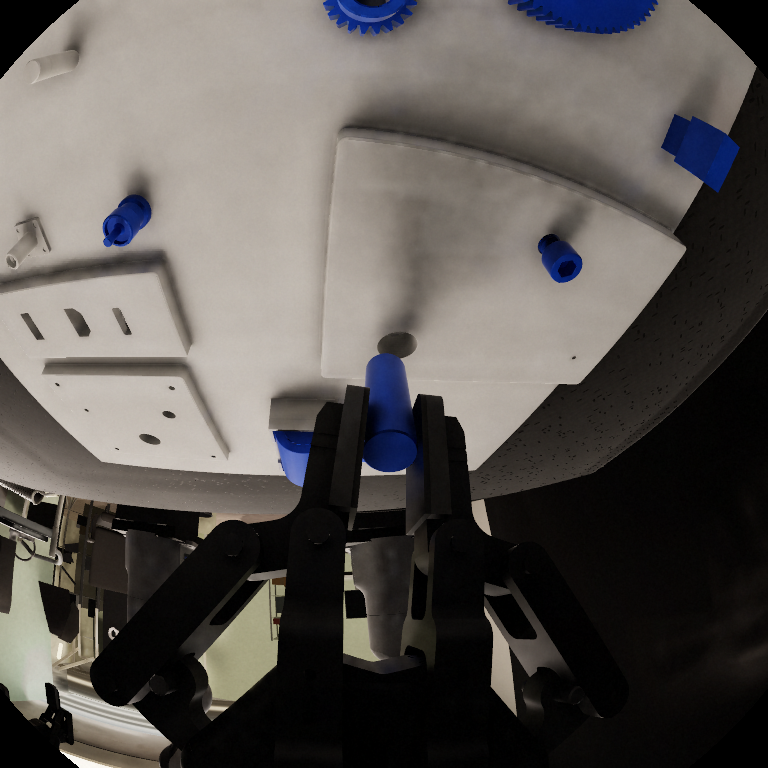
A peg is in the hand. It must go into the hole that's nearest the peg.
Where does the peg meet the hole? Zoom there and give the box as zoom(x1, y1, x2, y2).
zoom(270, 290, 490, 510)
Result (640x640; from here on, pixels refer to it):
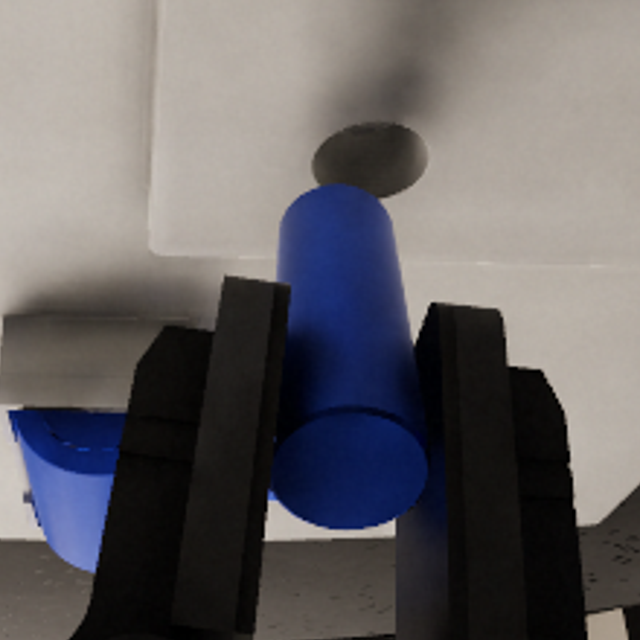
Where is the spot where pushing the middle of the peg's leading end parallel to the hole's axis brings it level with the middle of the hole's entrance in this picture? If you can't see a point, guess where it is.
(328, 169)
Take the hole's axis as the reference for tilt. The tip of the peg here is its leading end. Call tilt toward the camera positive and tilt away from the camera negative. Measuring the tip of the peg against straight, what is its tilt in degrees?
-26°
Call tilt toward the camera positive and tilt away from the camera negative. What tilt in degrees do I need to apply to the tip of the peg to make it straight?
+26°
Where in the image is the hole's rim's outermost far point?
(375, 200)
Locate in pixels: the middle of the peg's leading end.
(336, 235)
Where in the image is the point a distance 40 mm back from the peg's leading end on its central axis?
(346, 416)
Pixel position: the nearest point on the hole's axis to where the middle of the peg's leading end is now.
(381, 229)
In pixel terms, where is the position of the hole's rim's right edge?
(429, 155)
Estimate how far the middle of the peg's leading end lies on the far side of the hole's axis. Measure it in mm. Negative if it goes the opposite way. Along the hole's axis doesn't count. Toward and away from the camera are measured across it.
0.0
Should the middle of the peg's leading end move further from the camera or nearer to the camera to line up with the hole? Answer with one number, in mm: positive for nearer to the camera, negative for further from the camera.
0.0
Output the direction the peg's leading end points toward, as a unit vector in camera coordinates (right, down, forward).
[-0.02, -0.49, 0.87]
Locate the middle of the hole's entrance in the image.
(371, 163)
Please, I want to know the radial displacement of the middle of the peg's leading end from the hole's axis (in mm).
6.2 mm
